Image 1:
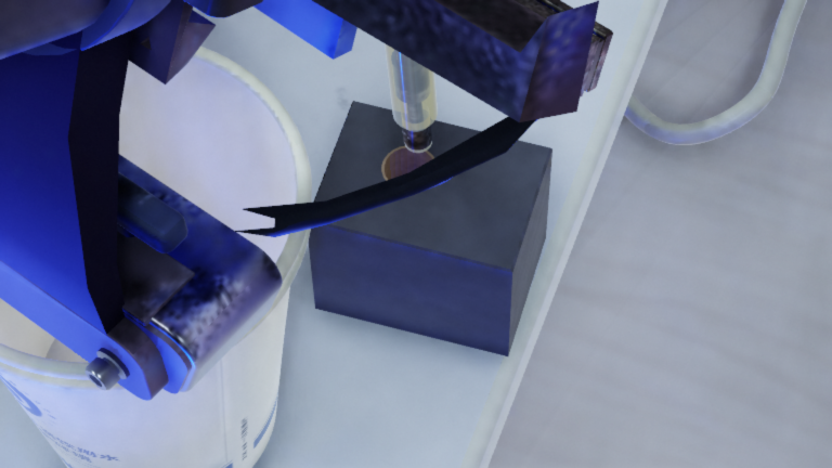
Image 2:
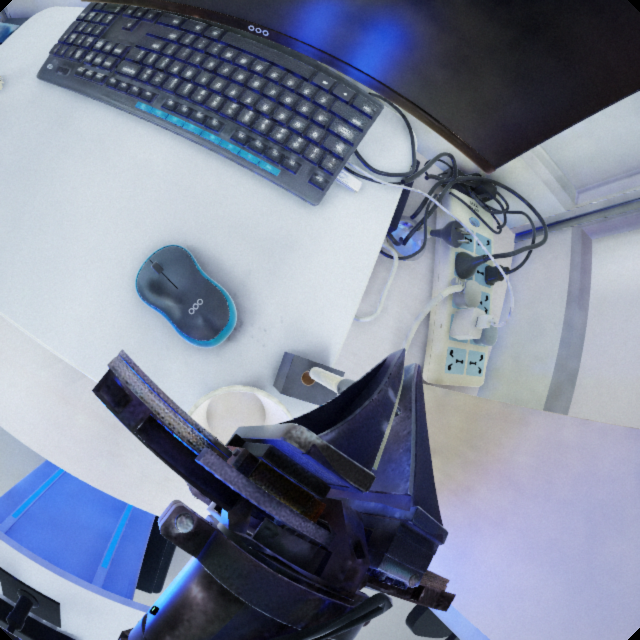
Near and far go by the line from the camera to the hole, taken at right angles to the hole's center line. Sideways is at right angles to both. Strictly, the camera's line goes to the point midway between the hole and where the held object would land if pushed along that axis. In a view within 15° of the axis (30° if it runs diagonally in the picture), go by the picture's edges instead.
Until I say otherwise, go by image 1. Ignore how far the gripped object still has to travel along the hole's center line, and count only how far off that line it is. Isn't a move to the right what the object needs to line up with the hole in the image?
No
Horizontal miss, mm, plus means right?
2 mm
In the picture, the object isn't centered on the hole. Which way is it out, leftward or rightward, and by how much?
Rightward, 2 mm
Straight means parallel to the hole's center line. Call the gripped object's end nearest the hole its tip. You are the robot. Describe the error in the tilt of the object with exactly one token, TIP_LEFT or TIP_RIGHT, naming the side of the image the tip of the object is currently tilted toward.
TIP_RIGHT
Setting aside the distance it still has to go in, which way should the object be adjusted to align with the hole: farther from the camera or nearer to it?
Nearer
